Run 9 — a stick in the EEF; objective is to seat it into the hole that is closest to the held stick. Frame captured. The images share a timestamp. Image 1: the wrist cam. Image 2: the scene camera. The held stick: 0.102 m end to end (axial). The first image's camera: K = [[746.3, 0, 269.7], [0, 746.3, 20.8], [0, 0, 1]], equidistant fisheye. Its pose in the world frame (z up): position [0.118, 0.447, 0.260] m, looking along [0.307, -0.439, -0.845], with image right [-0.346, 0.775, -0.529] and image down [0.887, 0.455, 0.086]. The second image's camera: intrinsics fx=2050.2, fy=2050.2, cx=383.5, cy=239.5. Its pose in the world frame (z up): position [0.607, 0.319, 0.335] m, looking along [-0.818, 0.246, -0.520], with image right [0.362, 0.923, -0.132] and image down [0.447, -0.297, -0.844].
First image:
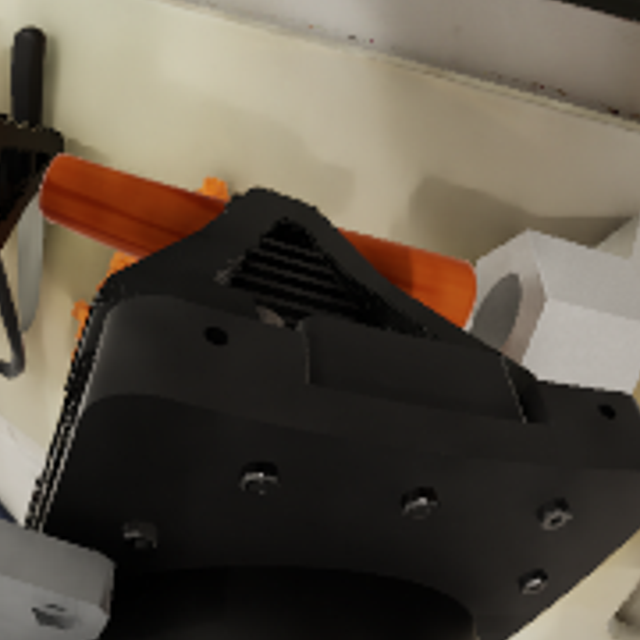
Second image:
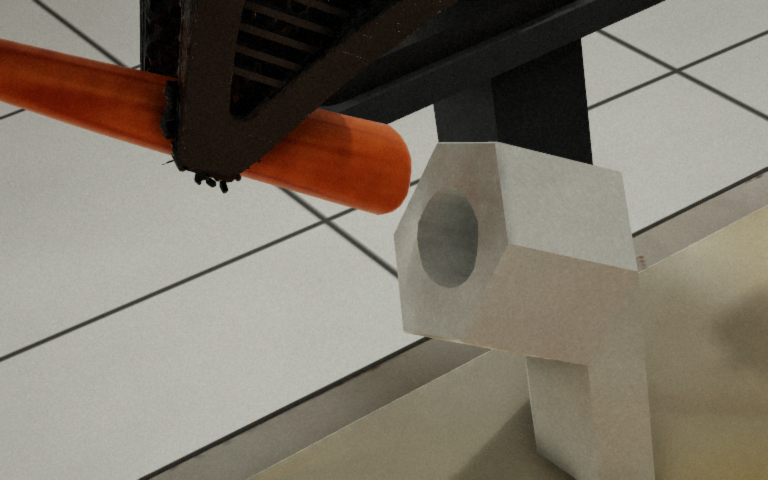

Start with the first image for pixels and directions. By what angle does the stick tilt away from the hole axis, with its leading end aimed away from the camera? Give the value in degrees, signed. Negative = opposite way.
+1
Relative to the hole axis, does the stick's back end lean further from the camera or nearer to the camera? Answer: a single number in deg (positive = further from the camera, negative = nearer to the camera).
-1
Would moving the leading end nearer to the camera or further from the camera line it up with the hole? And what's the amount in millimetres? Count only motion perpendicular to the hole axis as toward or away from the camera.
12.5 mm further
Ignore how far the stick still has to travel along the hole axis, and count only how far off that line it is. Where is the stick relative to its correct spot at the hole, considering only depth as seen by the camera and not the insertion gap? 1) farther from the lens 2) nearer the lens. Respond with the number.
2
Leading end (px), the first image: (457, 314)
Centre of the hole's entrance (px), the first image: (491, 323)
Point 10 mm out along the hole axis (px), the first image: (459, 314)
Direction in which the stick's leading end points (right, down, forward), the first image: [0.94, 0.34, 0.09]
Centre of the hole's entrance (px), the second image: (448, 238)
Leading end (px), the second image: (393, 173)
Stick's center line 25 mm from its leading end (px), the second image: (299, 148)
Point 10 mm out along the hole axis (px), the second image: (411, 231)
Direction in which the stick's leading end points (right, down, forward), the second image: [0.85, 0.21, 0.48]
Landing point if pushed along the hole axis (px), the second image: (452, 186)
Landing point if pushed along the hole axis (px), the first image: (513, 329)
